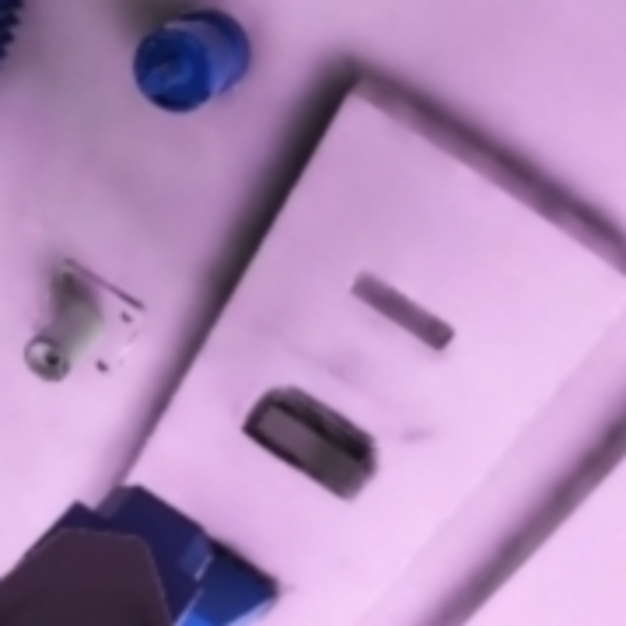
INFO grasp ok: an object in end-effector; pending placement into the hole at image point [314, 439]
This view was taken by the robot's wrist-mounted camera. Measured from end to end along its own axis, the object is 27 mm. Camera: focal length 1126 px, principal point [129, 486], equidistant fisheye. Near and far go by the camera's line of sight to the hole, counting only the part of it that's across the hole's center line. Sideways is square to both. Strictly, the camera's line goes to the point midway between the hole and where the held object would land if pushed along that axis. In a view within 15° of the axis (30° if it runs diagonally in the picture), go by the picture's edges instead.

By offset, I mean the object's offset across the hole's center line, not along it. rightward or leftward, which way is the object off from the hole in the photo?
leftward
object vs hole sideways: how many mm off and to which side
13.0 mm, left
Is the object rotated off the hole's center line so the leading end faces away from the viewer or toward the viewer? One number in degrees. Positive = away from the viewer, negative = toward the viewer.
0
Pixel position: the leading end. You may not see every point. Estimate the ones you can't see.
[160, 525]
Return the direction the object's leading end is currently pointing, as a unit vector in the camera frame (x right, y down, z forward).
[0.46, -0.51, 0.73]
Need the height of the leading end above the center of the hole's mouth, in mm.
33.0
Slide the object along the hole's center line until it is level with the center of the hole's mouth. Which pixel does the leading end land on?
[238, 413]
